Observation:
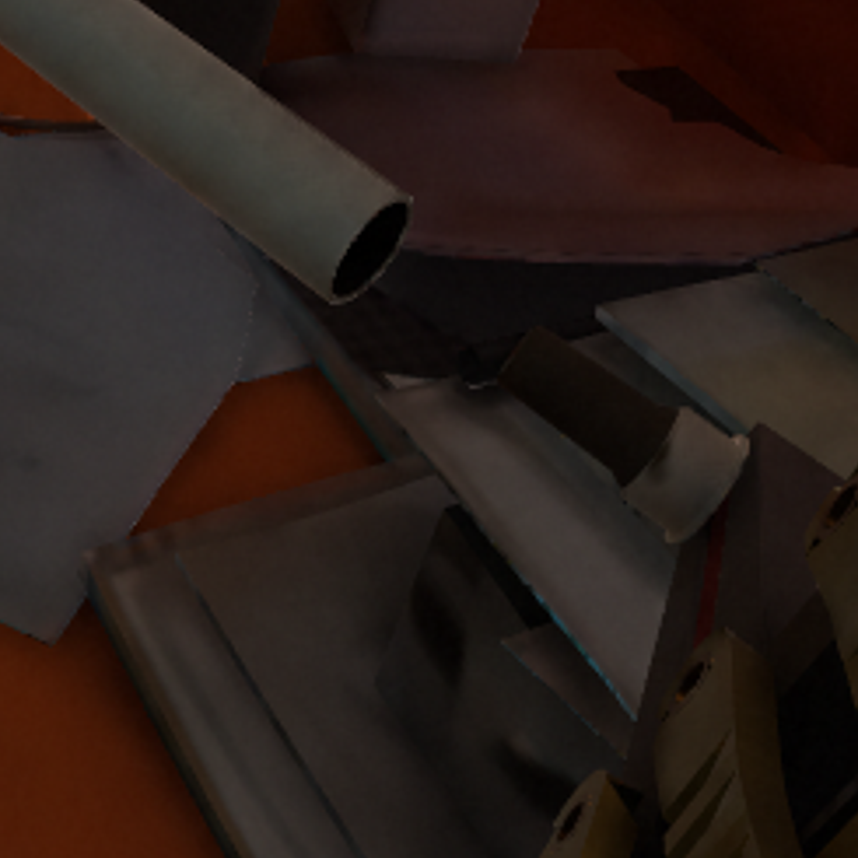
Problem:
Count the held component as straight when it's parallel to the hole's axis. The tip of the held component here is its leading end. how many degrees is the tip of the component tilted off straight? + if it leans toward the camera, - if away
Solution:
+18.9°

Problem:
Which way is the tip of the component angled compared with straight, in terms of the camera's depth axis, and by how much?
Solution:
Toward the camera, 18.9°

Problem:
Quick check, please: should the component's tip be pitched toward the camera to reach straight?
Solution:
No

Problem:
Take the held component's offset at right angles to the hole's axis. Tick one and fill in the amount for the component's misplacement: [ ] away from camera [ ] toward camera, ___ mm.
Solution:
Away from camera, 3 mm

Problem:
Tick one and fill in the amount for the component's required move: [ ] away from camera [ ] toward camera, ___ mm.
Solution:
Toward camera, 3 mm
